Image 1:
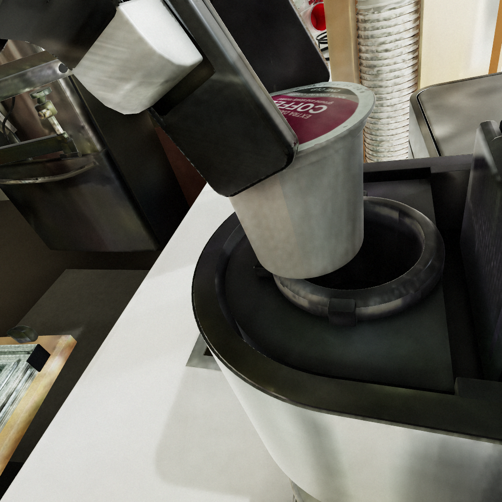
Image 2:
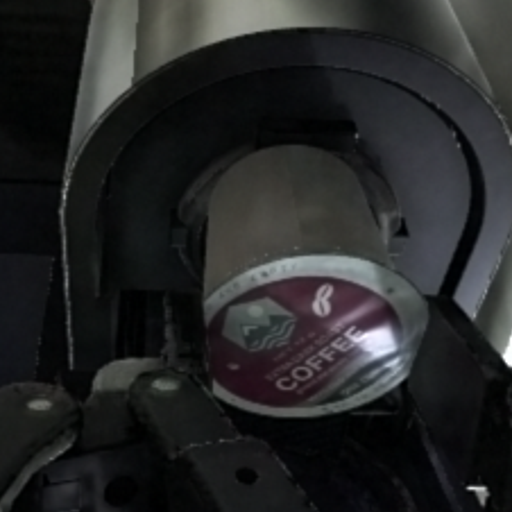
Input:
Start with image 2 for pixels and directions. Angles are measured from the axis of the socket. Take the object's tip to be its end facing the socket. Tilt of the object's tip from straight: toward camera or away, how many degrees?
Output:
Away, 2°
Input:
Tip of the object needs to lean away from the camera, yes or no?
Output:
No
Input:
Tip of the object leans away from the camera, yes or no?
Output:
Yes
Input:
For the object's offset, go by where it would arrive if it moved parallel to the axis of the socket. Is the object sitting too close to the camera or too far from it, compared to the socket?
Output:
Too close
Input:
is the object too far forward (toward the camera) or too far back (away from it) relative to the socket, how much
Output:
too far forward, 14.1 mm
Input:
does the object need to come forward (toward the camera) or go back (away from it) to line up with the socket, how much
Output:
back, 14.1 mm
